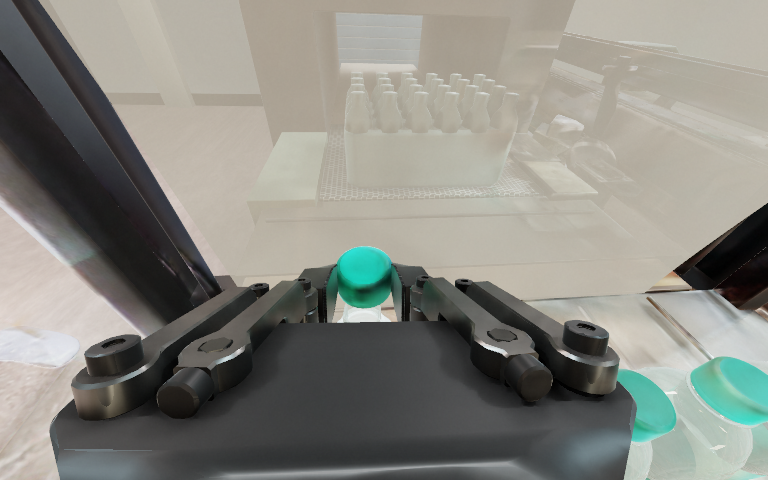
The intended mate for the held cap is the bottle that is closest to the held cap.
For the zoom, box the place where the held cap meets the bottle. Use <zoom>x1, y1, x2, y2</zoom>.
<zoom>310, 250, 420, 360</zoom>
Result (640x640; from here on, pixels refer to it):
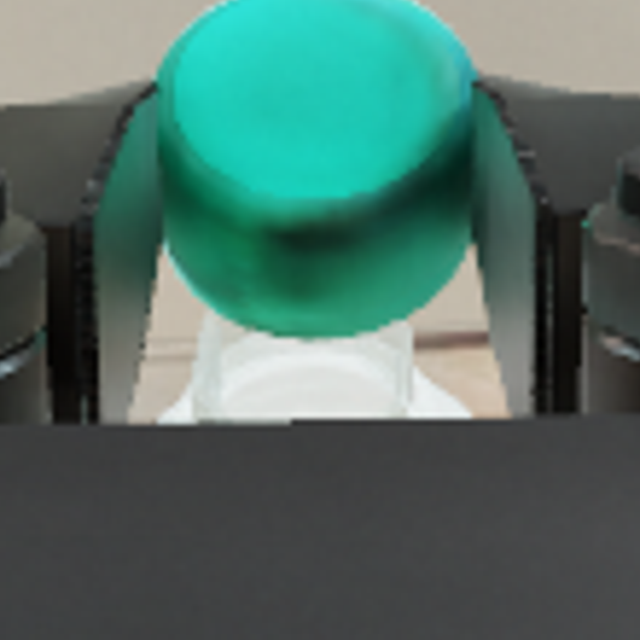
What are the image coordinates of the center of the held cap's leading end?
(318, 206)
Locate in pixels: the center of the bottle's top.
(303, 358)
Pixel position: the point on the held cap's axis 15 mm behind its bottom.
(317, 104)
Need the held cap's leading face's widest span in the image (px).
318 px
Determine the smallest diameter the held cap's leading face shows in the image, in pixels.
253 px
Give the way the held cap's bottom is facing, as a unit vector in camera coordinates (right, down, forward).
[-0.04, 0.73, 0.68]
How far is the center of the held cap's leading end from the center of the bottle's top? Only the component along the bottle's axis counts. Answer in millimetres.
29.4 mm
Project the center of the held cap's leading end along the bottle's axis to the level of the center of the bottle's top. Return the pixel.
(322, 379)
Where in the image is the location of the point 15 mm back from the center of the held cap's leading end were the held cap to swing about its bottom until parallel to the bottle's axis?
(315, 100)
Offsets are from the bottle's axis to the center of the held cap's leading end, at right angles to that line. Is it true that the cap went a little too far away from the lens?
No
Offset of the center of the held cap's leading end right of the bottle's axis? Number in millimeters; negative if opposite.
2.0
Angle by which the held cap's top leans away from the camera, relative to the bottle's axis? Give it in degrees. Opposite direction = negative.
-2
